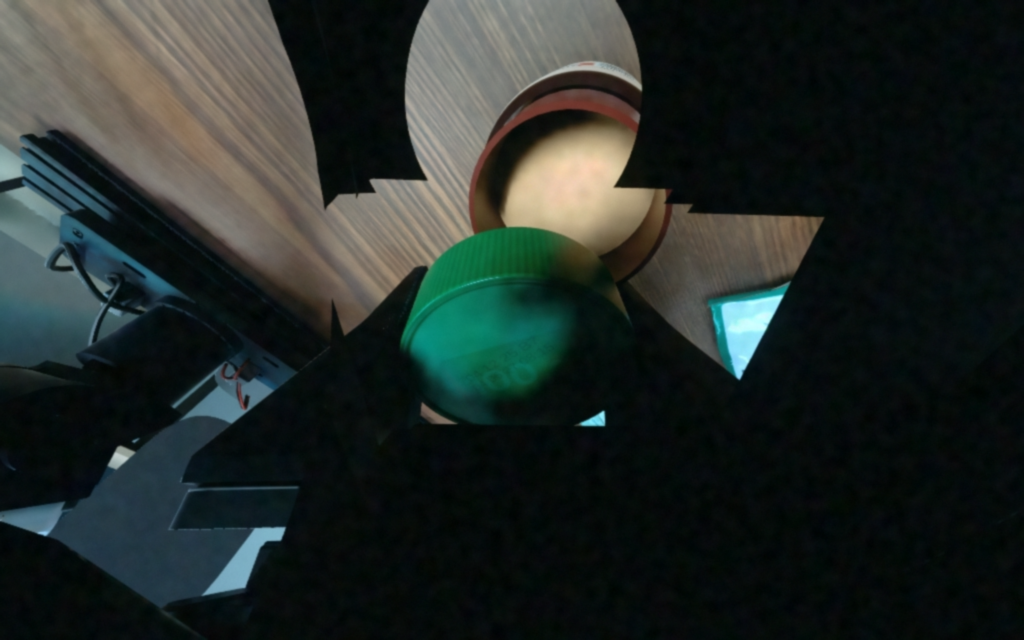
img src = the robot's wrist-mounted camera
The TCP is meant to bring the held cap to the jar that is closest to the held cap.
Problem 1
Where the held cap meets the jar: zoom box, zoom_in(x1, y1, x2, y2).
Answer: zoom_in(270, 30, 770, 530)
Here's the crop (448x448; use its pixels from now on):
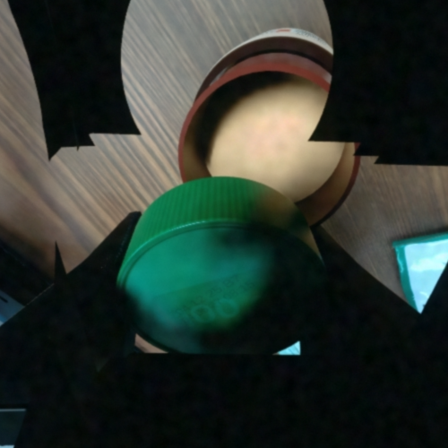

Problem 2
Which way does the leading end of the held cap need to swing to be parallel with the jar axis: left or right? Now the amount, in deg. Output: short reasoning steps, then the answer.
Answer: Leading end at (221, 260)
20 mm back along its center line: (222, 299)
If it were straight, that would be at (209, 299)
The difference has a component of 12.6 px right
At about 3.02 px/mm, that's 12.6 / 3.02 = 4.2 mm
Its rear end leans asin(4.2 / 20) = 12° that way, so its leading end points left
Answer: Right, 12 deg

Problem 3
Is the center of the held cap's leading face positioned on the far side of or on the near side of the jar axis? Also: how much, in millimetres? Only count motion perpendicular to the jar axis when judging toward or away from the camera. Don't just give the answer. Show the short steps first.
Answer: Leading end at (221, 260), jar at (262, 170)
Gap along the axis ≈ 12.6 mm
Pushed straight on, it lands at (228, 240)
Its miss has a component of 75.4 px to the far side
Scale that way ≈ 2.29 px/mm
Offset = 75.4 / 2.29 = 32.9 mm
Answer: Far side, 32.9 mm

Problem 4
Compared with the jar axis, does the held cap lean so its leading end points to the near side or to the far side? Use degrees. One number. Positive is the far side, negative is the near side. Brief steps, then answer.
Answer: Leading end at (221, 260)
20 mm back along its center line: (222, 299)
If it were straight, that would be at (209, 299)
The difference has a component of 2.9 px to the near side
At about 1.87 px/mm, that's 2.9 / 1.87 = 1.6 mm
Its rear end leans asin(1.6 / 20) = 5° that way, so its leading end points to the far side
Answer: 5
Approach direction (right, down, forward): [0.22, -0.66, 0.72]
